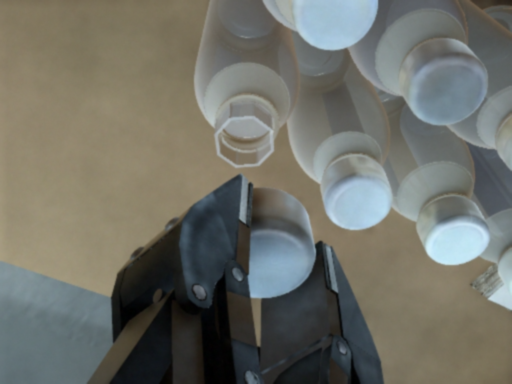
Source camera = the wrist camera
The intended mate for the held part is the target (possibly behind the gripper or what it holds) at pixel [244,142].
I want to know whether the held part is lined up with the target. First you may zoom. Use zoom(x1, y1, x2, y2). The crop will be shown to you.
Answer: zoom(170, 40, 410, 280)
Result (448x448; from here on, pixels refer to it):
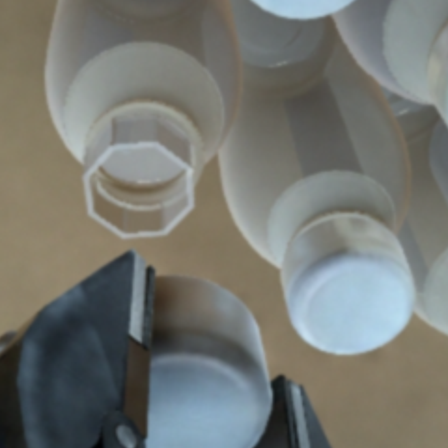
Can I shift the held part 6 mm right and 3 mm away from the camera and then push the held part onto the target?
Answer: No. That move goes the wrong way. Tilt the held part's tail end 3° left, pivoting on its leading end. Move the held part 6 mm left and 3 mm away from the camera. Then guide it straight on.
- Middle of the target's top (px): (139, 191)
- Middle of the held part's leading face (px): (169, 349)
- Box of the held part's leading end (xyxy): [78, 273, 260, 418]
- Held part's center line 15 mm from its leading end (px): (175, 404)
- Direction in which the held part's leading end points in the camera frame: [-0.06, -0.55, 0.83]
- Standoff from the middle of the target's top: 62 mm
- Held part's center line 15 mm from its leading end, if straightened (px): (171, 407)
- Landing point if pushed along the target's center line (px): (164, 179)
